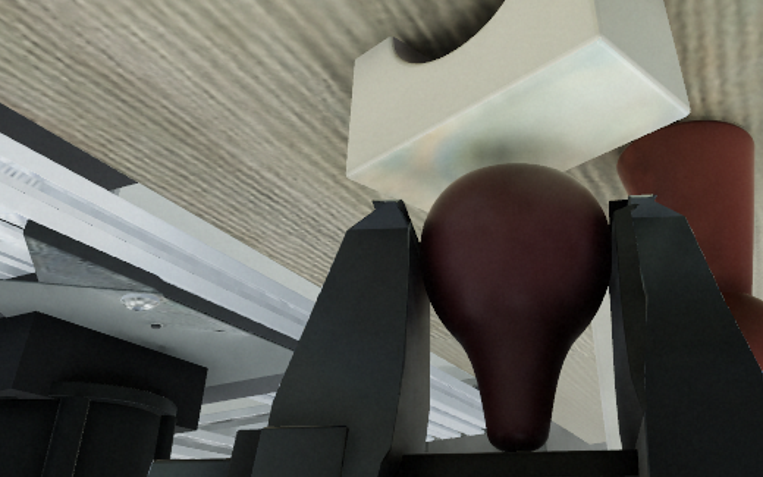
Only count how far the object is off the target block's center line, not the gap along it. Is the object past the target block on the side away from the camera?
Yes
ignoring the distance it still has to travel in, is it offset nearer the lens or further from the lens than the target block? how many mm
further from the lens, 3.1 mm
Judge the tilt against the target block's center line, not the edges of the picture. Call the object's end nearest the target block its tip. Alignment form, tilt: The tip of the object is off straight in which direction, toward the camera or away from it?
The tip is off straight by 7° away from the camera.
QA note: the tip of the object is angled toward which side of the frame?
Right
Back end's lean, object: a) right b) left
b
